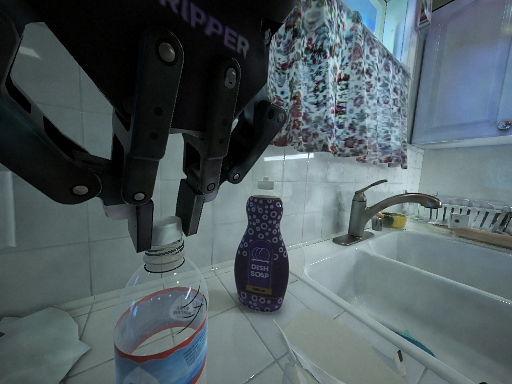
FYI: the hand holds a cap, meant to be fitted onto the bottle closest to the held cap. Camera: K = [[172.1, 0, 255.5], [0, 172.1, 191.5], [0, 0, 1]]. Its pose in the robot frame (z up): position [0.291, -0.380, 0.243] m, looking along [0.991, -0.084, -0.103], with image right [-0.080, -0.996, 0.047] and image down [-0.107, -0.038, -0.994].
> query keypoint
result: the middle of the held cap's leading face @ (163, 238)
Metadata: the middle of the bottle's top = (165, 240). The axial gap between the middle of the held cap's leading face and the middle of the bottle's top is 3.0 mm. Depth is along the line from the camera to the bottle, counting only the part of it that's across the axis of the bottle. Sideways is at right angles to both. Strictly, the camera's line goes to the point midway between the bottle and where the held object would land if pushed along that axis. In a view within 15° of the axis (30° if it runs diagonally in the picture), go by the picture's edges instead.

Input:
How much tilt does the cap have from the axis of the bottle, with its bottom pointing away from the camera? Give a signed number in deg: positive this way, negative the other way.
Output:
0

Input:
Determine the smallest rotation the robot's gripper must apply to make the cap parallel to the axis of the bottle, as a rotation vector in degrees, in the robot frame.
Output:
[4, 2, 0]

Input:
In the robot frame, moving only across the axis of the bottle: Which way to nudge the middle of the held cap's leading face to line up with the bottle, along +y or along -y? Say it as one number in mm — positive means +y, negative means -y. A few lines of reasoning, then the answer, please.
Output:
Move right ≈ 1.3 mm, along [0.40, -0.92, 0.00]
Move farther from the camera ≈ 3.5 mm, along [0.92, 0.40, 0.00]
y: 1.3 × -0.92 + 3.5 × 0.4 = 0.2 mm
Final answer: +0.2

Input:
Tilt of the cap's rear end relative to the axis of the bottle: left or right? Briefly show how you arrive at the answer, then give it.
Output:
Bottom at (163, 238)
10 mm back along its center line: (161, 224)
If it were straight, that would be at (162, 224)
The difference has a component of 1.2 px left
At about 1.64 px/mm, that's 1.2 / 1.64 = 0.7 mm
Its rear end leans asin(0.7 / 10) = 4° that way, so its bottom points right
Final answer: left
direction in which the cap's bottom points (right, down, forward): [0.01, 0.99, 0.14]
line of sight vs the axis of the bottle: 70°
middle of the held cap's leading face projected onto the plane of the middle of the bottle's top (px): (163, 242)
